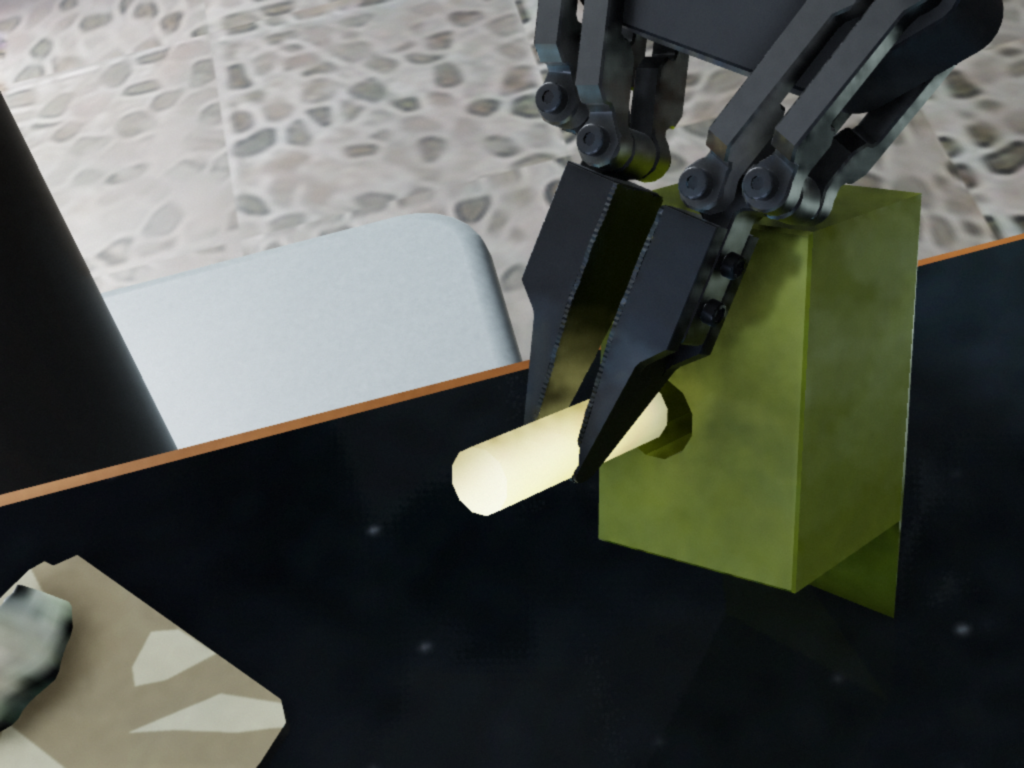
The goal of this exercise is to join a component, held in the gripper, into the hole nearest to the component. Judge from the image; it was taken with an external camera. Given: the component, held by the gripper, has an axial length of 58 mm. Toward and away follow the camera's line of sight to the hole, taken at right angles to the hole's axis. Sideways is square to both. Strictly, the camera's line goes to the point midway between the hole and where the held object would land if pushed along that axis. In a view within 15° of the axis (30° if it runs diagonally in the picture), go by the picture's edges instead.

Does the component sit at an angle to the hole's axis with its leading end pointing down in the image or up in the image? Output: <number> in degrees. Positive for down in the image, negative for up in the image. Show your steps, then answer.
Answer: Leading end at (641, 411)
50 mm back along its center line: (504, 470)
If it were straight, that would be at (503, 473)
The difference has a component of 2.5 px up in the image
At about 5.05 px/mm, that's 2.5 / 5.05 = 0.5 mm
Its back end leans asin(0.5 / 50) = 1° that way, so its leading end points down in the image
Final answer: 1

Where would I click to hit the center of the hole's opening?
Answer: (656, 417)

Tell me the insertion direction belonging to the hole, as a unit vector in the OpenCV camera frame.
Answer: [0.60, -0.23, 0.76]

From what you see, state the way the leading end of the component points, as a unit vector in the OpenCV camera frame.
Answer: [0.60, -0.22, 0.77]

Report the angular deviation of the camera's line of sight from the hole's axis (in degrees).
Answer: 36

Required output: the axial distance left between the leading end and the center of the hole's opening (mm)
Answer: 6.8

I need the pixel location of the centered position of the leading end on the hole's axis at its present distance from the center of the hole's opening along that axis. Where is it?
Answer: (639, 424)

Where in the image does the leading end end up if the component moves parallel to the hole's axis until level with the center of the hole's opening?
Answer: (657, 403)
